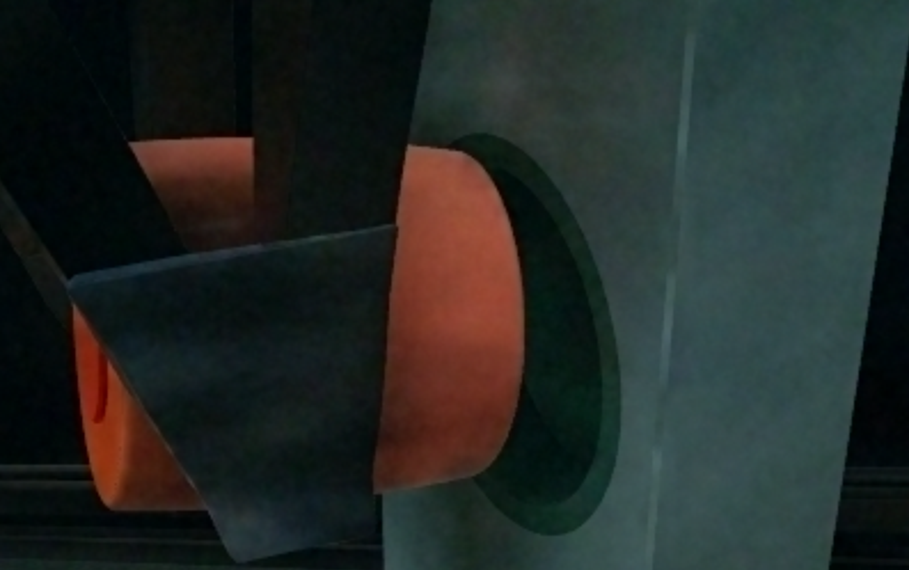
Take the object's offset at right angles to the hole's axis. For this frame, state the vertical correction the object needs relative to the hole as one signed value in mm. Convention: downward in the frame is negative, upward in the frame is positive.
-4 mm

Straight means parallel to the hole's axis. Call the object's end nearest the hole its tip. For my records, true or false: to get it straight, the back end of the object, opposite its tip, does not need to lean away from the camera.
True

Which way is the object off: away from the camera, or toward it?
toward

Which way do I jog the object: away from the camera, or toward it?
away

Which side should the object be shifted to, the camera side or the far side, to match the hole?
The far side, 7 mm.

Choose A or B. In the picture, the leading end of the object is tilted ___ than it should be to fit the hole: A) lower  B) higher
A

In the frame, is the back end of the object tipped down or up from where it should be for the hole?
up

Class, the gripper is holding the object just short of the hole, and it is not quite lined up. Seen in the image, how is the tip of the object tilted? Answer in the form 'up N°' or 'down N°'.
down 10°
